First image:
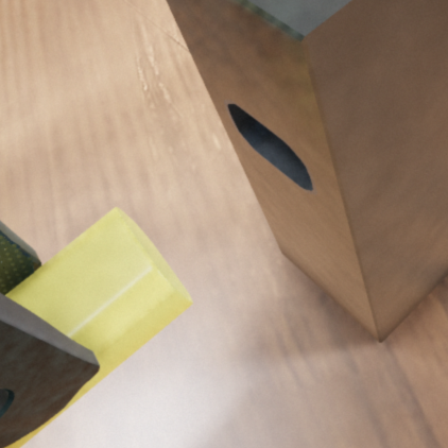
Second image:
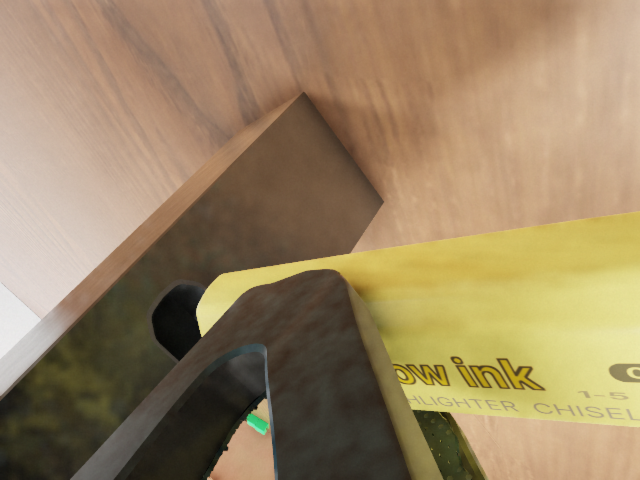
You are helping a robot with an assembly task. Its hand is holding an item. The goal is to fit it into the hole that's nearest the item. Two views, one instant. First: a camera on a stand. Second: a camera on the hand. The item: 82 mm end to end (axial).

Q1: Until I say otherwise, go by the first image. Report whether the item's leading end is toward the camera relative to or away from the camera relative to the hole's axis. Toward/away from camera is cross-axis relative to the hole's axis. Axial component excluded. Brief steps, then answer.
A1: The first image: leading end at (154, 253), hole at (269, 146)
The second image: leading end at (250, 336), hole at (204, 335)
Let g be the gap along the axis, d the offset away from the first image's camera, and s the offset downward in the first image
s ≈ 1.7 mm
In the first image it looks 29.0 mm out along the axis: 0.96 g + 0.27 d = 29.0
In the second image it looks 7.8 mm out along the axis: 0.45 g + 0.87 d - 0.21 s = 7.8
Solving: g = 32.3 mm, d = -7.3 mm
Answer: toward
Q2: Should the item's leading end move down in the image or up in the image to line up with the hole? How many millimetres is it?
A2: 1.7 mm up
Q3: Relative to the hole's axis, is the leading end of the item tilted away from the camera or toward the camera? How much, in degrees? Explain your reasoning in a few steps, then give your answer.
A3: If it were straight, the item would be seen about 88° from end-on
It's seen about 96° from end-on
Its back end leans 96 - 88 = 8° away from the camera, so its leading end points toward the camera
Answer: 8 degrees toward
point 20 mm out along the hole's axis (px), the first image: (195, 207)
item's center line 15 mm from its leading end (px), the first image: (88, 307)
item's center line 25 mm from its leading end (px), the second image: (367, 332)
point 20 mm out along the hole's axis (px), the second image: (249, 336)
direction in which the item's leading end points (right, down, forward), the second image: [-0.74, 0.15, 0.65]
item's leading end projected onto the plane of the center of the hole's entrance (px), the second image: (174, 335)
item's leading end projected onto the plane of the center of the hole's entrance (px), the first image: (281, 147)
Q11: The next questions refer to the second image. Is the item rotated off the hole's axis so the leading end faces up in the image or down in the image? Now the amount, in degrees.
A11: 1 degree down
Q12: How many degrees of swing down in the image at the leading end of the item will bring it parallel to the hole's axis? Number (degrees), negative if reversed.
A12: -1
